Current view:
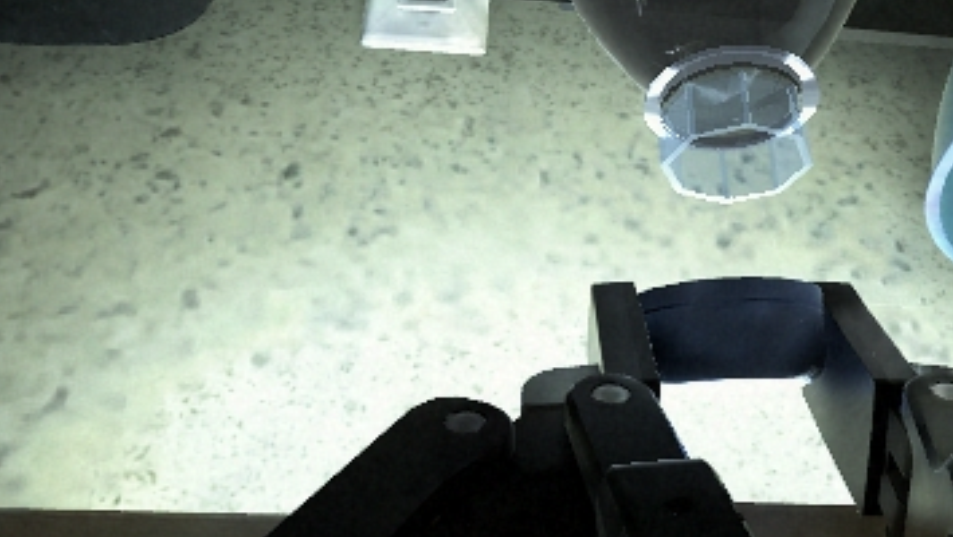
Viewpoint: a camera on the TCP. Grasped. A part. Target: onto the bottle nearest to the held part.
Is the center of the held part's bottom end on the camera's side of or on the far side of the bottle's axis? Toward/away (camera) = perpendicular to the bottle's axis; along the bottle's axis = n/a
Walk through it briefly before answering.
Leading end at (722, 296), bottle at (736, 166)
Gap along the axis ≈ 23.9 mm
Pushed straight on, it lands at (712, 173)
Its miss has a component of 5.2 px away from the camera
Scale that way ≈ 2.89 px/mm
Offset = 5.2 / 2.89 = 1.8 mm
Answer: Far side

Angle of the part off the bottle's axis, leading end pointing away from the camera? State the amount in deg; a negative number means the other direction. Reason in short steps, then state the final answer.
Leading end at (722, 296)
10 mm back along its center line: (727, 356)
If it were straight, that would be at (727, 352)
The difference has a component of 5.1 px away from the camera
At about 2.19 px/mm, that's 5.1 / 2.19 = 2.3 mm
Its back end leans asin(2.3 / 10) = 13° that way, so its leading end points towards the camera
Answer: -13

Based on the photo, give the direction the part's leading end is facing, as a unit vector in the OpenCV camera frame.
[-0.03, -0.96, 0.29]
